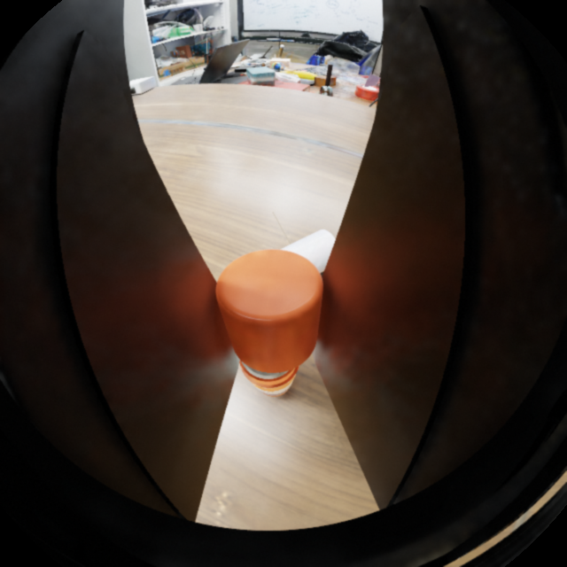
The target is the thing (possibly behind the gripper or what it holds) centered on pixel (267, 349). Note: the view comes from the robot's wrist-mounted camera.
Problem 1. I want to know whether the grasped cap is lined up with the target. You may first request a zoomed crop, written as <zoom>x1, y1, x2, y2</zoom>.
<zoom>220, 240, 380, 400</zoom>
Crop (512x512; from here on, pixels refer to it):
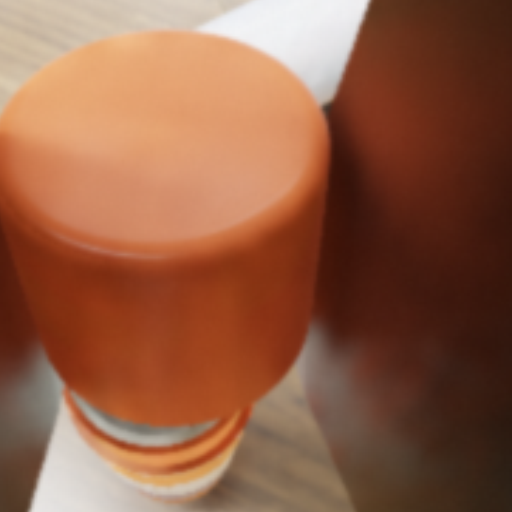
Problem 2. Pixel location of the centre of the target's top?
(153, 350)
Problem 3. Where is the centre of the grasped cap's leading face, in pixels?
(173, 303)
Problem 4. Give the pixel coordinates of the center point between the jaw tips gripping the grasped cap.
(166, 296)
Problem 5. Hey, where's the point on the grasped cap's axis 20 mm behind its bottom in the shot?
(159, 162)
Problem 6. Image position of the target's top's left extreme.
(60, 348)
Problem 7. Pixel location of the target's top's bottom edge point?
(152, 444)
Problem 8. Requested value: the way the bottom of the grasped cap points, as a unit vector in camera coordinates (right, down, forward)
[0.03, 0.72, 0.69]
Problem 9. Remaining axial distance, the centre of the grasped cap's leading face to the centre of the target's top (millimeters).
Can't tell exactly from nearly end-on: probably 9 to 20 mm. A side view would help.
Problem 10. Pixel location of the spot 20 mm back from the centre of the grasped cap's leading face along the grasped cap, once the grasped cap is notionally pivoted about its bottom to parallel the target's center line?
(168, 225)
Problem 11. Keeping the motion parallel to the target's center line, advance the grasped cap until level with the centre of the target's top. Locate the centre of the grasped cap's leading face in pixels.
(176, 347)
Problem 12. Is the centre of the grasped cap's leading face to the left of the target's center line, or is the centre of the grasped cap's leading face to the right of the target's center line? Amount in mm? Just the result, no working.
right, 2.8 mm
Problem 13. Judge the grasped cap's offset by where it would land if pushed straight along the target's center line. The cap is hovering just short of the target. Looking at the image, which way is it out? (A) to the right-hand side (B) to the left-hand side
A
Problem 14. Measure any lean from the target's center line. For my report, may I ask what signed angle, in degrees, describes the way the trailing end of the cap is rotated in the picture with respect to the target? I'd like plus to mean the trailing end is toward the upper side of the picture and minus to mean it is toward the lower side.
+17°
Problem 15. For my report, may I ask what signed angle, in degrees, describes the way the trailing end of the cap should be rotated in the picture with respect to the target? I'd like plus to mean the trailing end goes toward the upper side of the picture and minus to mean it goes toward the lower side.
-17°
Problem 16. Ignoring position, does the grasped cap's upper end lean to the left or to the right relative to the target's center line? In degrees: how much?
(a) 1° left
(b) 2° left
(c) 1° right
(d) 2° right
b
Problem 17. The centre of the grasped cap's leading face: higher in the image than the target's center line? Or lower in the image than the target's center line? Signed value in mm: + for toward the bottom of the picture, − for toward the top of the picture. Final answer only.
-0.5
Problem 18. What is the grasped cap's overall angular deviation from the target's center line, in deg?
17°
